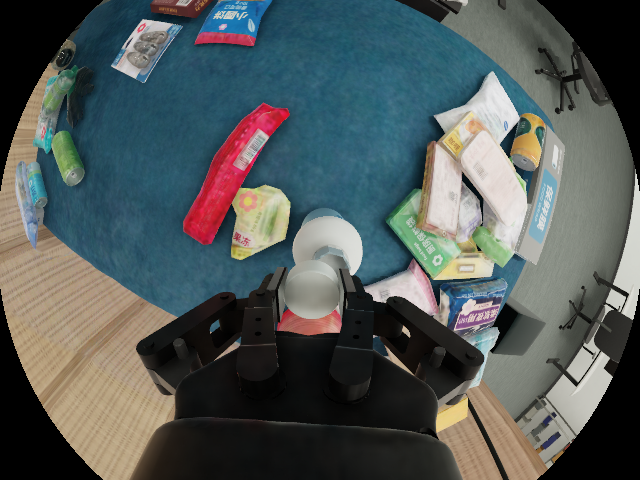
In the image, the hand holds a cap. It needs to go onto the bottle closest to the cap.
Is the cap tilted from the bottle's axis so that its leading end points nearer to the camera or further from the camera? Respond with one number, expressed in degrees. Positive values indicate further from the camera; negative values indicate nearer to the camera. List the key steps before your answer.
Leading end at x=312, y=284
10 mm back along its center line: x=312, y=291
If it were straight, that would be at x=312, y=291
The difference has a component of 0.3 px further from the camera
At about 1.36 px/mm, that's 0.3 / 1.36 = 0.2 mm
Its back end leans asin(0.2 / 10) = 1° that way, so its leading end points nearer to the camera
Final answer: -1
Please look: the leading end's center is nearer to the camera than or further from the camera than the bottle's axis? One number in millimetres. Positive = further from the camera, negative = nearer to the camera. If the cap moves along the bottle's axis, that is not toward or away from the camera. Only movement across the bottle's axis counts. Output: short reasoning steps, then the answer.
Leading end at x=312, y=284, bottle at x=331, y=270
Gap along the axis ≈ 19.0 mm
Pushed straight on, it lands at x=312, y=273
Its miss has a component of 1.5 px further from the camera
Scale that way ≈ 1.2 px/mm
Offset = 1.5 / 1.2 = 1.2 mm
Final answer: 1.2
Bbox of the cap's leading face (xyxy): [286, 260, 338, 306]
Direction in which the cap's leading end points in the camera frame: [-0.02, -0.28, 0.96]
